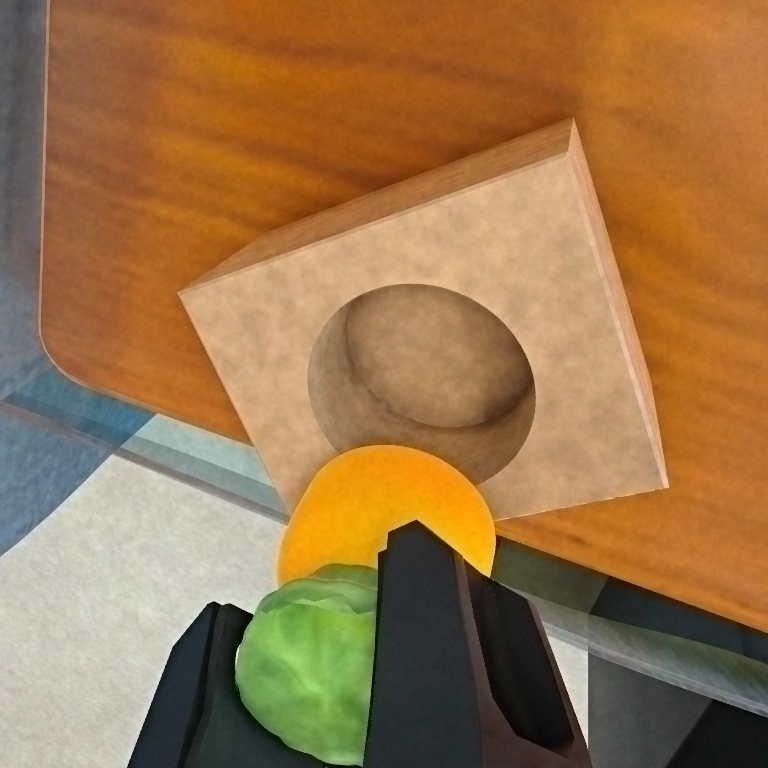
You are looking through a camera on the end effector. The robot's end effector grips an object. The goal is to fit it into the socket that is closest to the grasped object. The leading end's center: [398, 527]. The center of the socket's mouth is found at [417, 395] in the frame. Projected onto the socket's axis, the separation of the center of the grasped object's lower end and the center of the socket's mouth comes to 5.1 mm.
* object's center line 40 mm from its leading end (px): [338, 685]
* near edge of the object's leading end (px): [430, 450]
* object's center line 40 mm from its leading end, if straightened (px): [337, 690]
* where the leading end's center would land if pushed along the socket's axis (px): [404, 512]
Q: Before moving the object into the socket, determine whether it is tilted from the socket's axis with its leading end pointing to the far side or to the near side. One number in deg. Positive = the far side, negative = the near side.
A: 1.4
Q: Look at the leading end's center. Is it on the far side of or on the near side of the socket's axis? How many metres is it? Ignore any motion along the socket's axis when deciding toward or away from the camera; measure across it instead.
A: far side, 0.0251 m
